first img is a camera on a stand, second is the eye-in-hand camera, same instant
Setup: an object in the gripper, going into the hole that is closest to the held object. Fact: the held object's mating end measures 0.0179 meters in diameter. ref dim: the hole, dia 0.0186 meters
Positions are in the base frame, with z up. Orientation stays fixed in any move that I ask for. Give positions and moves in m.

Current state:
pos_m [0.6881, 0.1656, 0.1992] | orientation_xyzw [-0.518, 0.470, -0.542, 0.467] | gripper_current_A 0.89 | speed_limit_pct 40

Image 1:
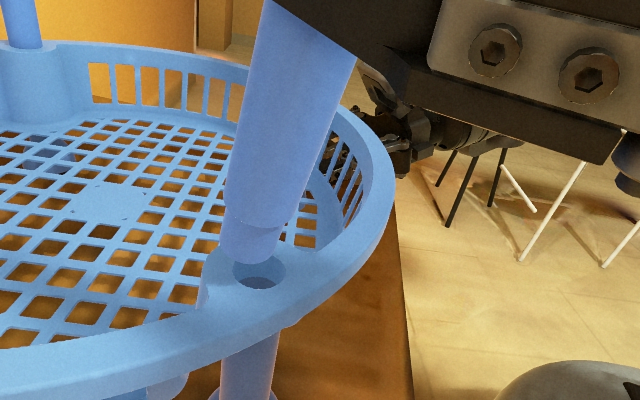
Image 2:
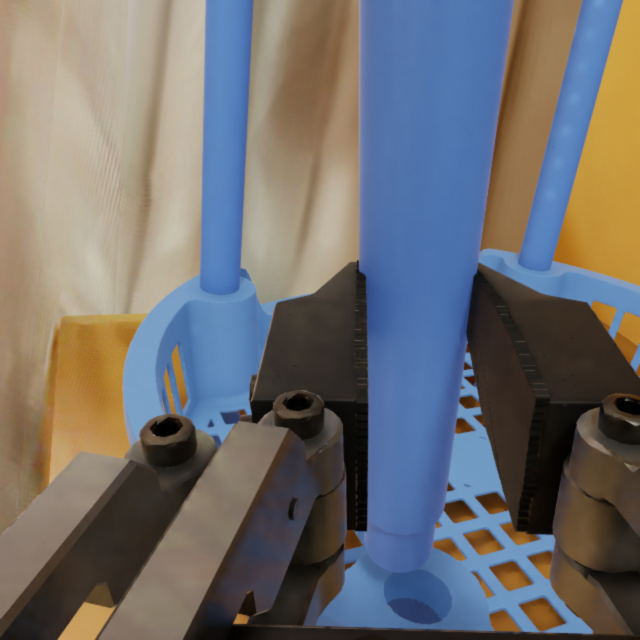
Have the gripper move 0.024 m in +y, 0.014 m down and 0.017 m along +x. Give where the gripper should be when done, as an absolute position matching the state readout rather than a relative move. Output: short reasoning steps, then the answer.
Now at [0.6881, 0.1656, 0.1992]
Move by [0.0170, 0.0240, -0.0140]
x: 0.6881 + 0.0170 = 0.7051
y: 0.1656 + 0.0240 = 0.1896
z: 0.1992 - 0.0140 = 0.1852
Answer: [0.7051, 0.1896, 0.1852]
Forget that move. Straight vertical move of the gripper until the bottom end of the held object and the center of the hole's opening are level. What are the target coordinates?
[0.6881, 0.1656, 0.1826]
